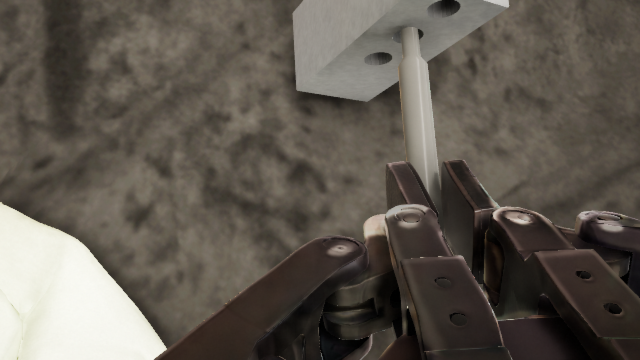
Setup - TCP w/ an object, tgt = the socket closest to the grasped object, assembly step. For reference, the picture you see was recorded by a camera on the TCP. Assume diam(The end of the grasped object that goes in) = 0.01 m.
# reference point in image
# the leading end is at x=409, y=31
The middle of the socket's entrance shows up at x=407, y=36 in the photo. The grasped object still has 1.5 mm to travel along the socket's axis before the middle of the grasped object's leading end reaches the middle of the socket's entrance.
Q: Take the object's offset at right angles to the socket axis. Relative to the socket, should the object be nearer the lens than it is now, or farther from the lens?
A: Farther

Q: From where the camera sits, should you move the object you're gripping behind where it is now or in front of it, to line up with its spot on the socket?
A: Behind
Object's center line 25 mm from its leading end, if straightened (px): x=416, y=98

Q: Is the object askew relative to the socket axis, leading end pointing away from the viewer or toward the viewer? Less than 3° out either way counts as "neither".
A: neither
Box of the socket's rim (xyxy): [392, 28, 423, 43]
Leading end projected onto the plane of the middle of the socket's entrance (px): x=408, y=27
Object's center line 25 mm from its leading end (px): x=415, y=98

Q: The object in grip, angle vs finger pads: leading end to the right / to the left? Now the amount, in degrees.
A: 2° right
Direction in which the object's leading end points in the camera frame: [-0.05, -0.97, 0.23]
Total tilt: 1°
